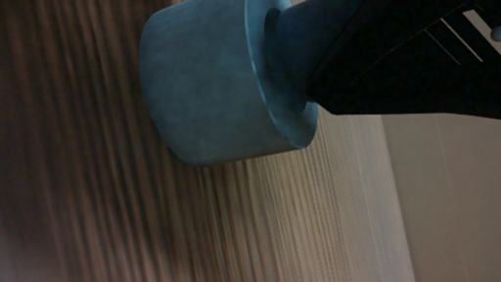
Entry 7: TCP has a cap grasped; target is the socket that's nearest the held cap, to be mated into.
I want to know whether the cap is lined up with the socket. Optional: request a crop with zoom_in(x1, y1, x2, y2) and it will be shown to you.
zoom_in(210, 0, 380, 170)
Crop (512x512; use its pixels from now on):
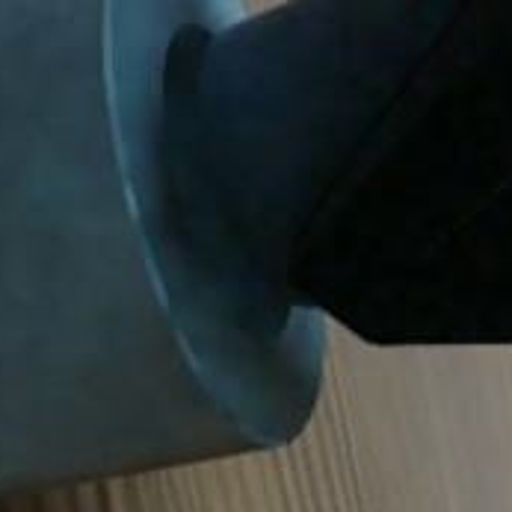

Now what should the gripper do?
Tilt the cap's rear end 3 deg toward the bottom of the picture and 11 deg away from the viewer, pivoting on its leading end. Move the cap 2 mm away from the viewer. Then push it straight in.
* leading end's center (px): (281, 166)
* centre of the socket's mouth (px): (234, 184)
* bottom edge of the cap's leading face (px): (324, 305)
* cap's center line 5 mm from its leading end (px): (320, 152)
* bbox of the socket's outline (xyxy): [162, 24, 293, 342]
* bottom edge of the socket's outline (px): (275, 340)
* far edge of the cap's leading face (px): (340, 148)
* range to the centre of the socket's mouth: 16.1 cm
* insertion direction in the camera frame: [-0.89, 0.19, 0.42]
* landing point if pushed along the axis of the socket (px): (228, 180)
